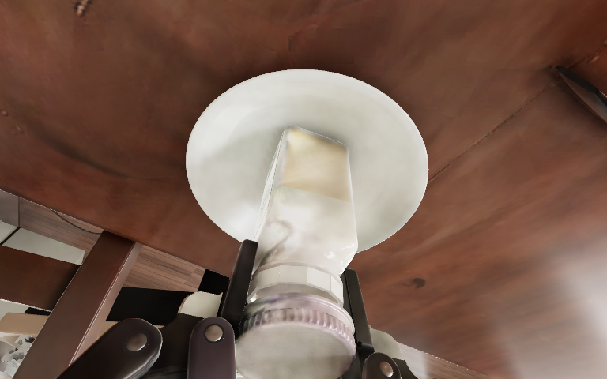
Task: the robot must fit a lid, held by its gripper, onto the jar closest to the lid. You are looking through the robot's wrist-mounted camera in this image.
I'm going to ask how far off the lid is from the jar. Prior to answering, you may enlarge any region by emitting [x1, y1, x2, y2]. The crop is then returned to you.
[200, 209, 370, 379]
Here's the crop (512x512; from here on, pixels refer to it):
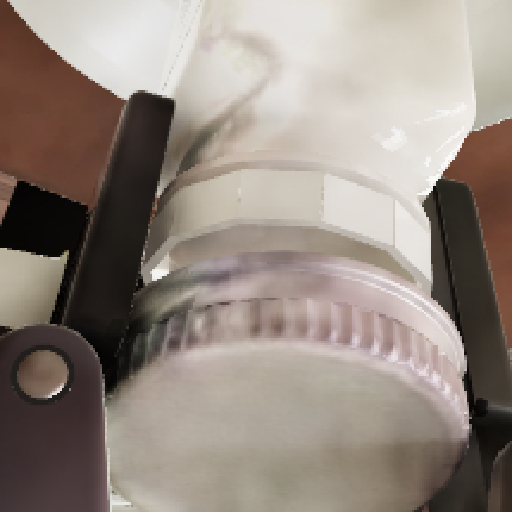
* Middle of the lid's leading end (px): (280, 367)
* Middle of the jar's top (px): (286, 295)
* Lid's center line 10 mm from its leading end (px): (279, 454)
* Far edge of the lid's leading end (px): (274, 463)
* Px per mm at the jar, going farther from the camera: 3.6
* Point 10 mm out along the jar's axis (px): (280, 374)
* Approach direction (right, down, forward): [0.06, -0.66, 0.75]
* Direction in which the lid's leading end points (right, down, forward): [-0.02, -0.53, 0.85]
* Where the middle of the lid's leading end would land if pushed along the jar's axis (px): (287, 287)
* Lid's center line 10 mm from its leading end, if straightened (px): (272, 460)

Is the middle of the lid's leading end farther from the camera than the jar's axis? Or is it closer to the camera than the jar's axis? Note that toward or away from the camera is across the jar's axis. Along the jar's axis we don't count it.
Closer

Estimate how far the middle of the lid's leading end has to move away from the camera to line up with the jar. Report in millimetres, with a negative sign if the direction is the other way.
+2.3

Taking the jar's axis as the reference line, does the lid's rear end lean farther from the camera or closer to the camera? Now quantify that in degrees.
9 degrees closer

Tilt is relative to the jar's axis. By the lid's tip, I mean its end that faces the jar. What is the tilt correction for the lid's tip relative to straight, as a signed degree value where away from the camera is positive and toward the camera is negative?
-9°

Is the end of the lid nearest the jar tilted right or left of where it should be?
left

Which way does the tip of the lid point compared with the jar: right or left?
Left
